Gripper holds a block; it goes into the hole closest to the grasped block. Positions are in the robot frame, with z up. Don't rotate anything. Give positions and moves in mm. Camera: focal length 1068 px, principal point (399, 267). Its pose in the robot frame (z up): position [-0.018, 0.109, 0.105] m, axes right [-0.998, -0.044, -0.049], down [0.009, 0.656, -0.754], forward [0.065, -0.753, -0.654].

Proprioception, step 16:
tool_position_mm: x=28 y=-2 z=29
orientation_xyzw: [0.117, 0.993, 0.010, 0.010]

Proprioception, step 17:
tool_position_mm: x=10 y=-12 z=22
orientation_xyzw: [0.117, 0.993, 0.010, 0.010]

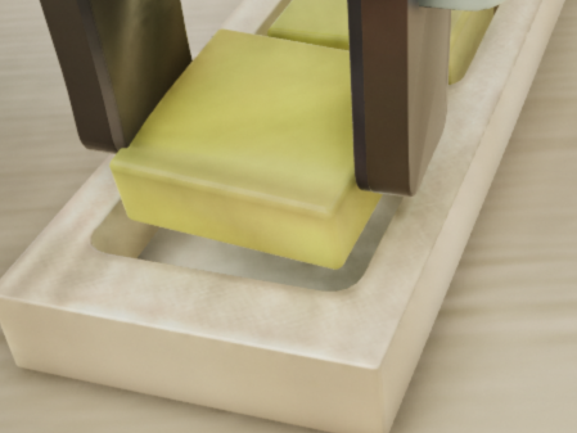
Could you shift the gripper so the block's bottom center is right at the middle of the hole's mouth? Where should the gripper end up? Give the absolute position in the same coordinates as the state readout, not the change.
x=12 y=-12 z=20
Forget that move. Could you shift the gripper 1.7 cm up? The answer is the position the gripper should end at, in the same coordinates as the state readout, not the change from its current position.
x=10 y=-12 z=39
